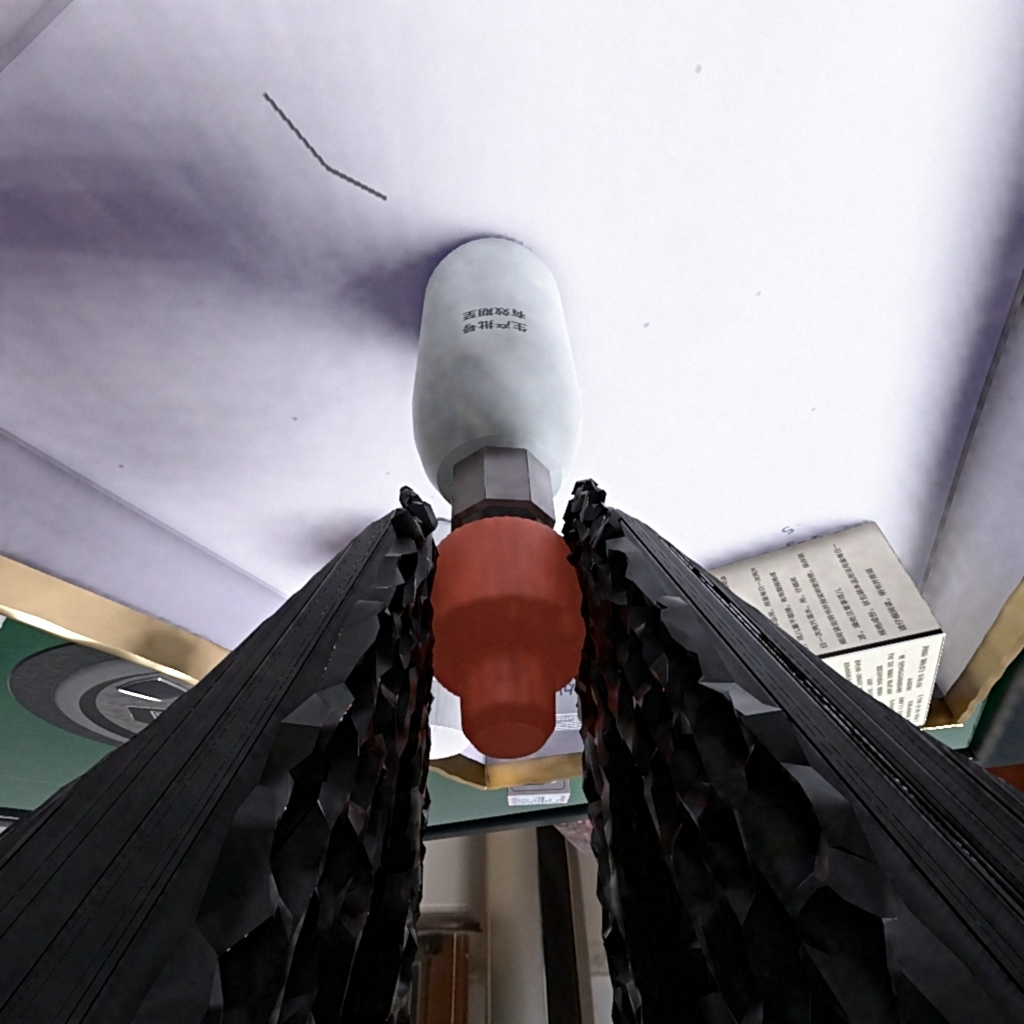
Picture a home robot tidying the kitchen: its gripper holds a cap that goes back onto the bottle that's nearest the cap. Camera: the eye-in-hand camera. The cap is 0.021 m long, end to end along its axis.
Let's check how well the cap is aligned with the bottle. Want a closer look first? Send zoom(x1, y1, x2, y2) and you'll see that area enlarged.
zoom(260, 450, 730, 920)
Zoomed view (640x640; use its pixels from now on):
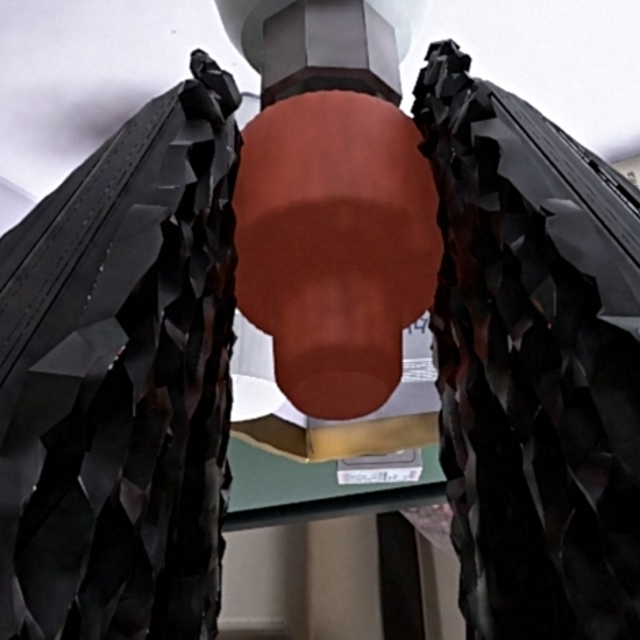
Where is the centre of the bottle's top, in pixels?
(329, 112)
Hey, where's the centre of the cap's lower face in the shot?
(331, 170)
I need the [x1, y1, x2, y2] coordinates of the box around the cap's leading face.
[225, 89, 434, 238]
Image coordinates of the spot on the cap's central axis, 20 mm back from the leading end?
(339, 382)
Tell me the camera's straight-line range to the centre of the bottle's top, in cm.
6.6 cm
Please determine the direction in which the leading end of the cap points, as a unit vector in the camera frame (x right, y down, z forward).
[-0.04, -0.62, 0.79]
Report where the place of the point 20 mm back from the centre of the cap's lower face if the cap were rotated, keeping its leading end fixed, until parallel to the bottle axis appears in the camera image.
(337, 406)
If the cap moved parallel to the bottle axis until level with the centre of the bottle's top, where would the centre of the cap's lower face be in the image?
(329, 113)
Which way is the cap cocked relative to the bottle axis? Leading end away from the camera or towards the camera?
Away
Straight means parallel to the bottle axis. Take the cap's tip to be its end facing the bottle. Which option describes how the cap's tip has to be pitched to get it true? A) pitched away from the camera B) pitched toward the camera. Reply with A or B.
B
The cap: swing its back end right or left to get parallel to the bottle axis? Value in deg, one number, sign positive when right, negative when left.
0
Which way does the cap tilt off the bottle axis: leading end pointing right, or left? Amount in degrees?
0°
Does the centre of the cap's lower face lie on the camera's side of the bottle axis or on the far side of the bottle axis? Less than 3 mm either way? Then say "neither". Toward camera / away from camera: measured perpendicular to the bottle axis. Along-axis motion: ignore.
neither
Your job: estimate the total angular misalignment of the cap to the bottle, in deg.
12°
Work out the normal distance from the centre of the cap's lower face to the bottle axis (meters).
0.0002 m
